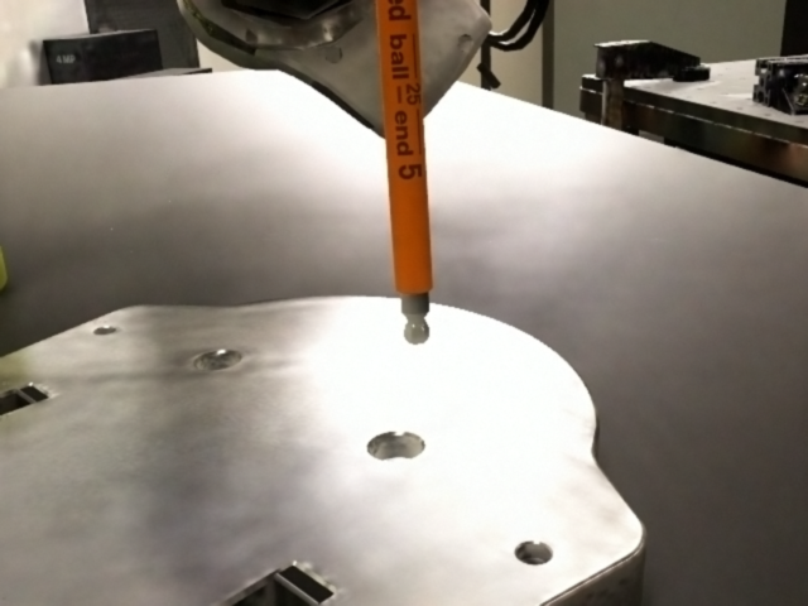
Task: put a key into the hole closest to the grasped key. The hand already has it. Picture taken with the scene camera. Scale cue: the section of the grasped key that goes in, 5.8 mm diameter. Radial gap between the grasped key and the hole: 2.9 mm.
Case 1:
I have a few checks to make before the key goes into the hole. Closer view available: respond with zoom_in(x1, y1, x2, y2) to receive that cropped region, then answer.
zoom_in(200, 170, 590, 560)
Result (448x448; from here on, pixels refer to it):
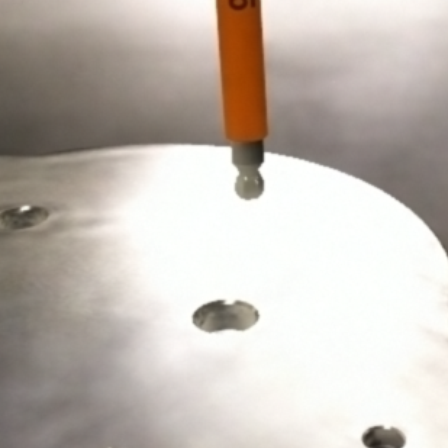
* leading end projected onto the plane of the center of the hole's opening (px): (255, 325)
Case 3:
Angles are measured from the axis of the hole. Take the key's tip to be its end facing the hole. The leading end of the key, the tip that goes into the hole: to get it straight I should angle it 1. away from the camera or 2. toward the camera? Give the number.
1
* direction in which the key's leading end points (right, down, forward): [0.06, 0.96, 0.28]
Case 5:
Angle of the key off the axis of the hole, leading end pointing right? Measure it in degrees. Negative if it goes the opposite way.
+1
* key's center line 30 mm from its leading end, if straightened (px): (243, 35)
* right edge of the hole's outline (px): (256, 315)
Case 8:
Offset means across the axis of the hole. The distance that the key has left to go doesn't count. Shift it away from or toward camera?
Away
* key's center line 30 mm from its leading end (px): (240, 32)
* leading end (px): (250, 196)
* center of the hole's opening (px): (225, 316)
